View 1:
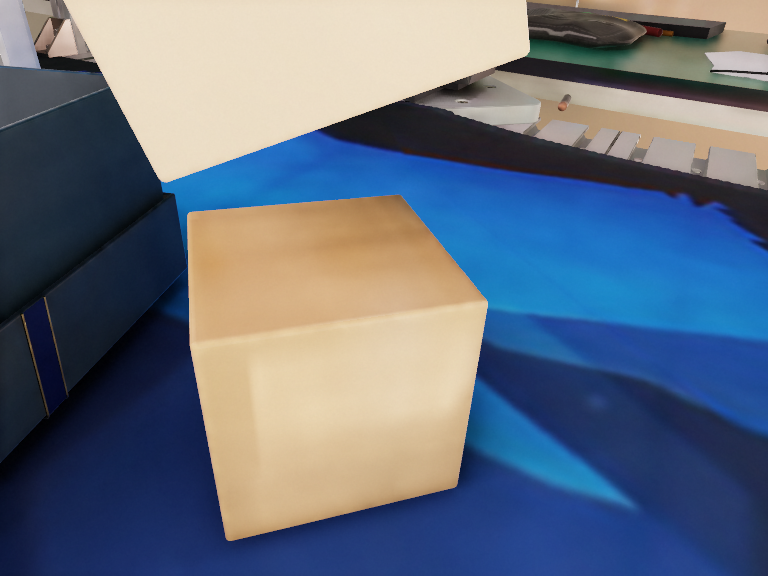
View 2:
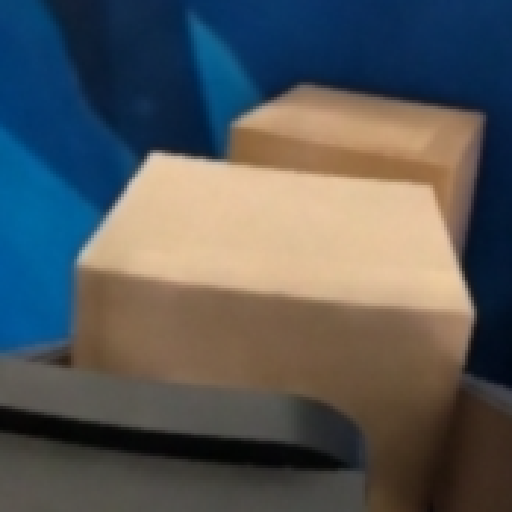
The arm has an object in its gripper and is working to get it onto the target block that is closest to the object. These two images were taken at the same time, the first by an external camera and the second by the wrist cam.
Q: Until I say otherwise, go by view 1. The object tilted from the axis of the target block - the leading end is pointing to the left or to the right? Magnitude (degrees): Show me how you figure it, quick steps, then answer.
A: Leading end at [315, 75]
10 mm back along its center line: [298, 20]
If it were straight, that would be at [314, 18]
The difference has a component of 15.6 px to the left
At about 5.55 px/mm, that's 15.6 / 5.55 = 2.8 mm
Its tail end leans asin(2.8 / 10) = 16° that way, so its leading end points to the right
So: right, 16°
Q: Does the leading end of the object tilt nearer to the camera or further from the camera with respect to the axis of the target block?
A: further
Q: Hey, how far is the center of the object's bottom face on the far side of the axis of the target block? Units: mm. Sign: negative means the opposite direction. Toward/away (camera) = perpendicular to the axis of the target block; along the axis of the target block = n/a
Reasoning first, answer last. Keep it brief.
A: View 1: leading end at [315, 75], target block at [320, 250]
View 2: leading end at [275, 297], target block at [325, 249]
Let g be the gap along the axis, d the offset away from view 1's camera, and s the offset to the right in view 1
s ≈ -0.2 mm
In view 1 it looks 33.6 mm out along the axis: 0.88 g + 0.48 d = 33.6
In view 2 it looks 15.0 mm out along the axis: 0.45 g + 0.84 d + 0.3 s = 15.0
Solving: g = 40.1 mm, d = -3.6 mm
So: -3.6
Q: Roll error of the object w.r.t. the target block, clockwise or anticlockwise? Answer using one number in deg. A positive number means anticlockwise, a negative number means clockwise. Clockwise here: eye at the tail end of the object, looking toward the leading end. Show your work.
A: Across its leading end, its midline runs from [166, 126] to [456, 27]
Matched to the target block, that would run from [166, 126] to [456, 27]
So it's rolled about 0°
So: 0
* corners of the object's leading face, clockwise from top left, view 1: [169, 88], [407, 9], [533, 55], [161, 186]
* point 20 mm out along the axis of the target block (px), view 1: [318, 169]
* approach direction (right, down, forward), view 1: [-0.04, 0.84, 0.54]
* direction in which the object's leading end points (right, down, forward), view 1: [0.24, 0.77, 0.59]
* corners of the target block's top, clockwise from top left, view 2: [228, 121], [456, 163], [421, 370], [208, 318]
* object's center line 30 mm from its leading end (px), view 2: [265, 365]
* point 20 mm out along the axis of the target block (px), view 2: [300, 277]
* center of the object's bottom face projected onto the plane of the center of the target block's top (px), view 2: [329, 238]
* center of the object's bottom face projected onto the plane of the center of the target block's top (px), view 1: [320, 258]
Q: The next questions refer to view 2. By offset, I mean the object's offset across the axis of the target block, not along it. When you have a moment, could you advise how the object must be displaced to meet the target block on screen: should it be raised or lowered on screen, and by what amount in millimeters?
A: Lowered, 3.4 mm
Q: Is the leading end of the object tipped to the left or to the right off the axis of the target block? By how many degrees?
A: left, 17°
